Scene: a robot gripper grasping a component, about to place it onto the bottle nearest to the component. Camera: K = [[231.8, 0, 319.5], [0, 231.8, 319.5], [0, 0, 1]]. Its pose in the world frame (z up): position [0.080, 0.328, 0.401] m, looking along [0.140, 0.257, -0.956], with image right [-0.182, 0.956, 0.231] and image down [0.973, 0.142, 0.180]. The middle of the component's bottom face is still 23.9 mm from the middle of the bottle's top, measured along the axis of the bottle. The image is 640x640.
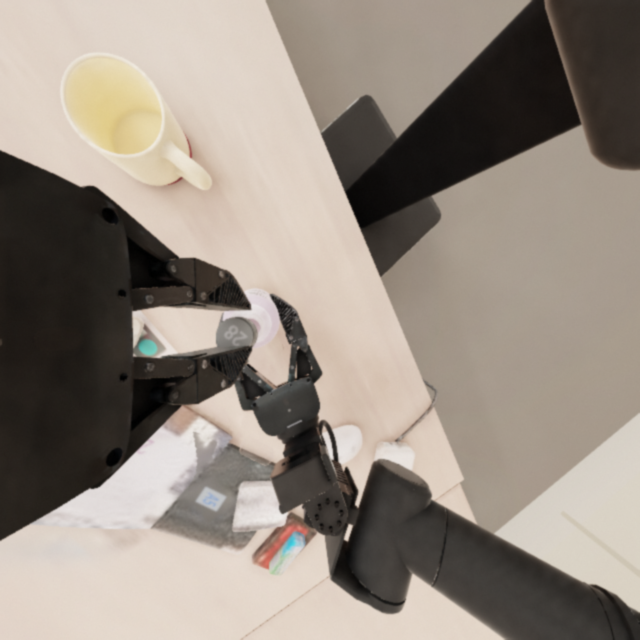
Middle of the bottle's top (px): [249, 329]
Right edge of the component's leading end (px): [258, 333]
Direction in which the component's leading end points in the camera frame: [-0.10, 0.02, 0.99]
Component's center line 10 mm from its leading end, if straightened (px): [238, 337]
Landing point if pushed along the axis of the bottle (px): [242, 328]

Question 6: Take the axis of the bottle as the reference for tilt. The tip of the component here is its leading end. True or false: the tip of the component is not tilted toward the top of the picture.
True

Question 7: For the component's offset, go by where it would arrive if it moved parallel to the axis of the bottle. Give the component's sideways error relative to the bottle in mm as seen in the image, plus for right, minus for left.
-6.6 mm

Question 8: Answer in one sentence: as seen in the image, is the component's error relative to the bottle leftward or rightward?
Its error is leftward.

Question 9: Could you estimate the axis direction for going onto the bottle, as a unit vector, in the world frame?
[0.00, 0.00, -1.00]

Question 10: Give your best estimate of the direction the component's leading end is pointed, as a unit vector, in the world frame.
[0.17, 0.16, -0.97]

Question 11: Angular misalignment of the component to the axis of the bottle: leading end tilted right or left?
Right

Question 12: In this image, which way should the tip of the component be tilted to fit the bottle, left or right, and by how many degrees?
Left, 7 degrees
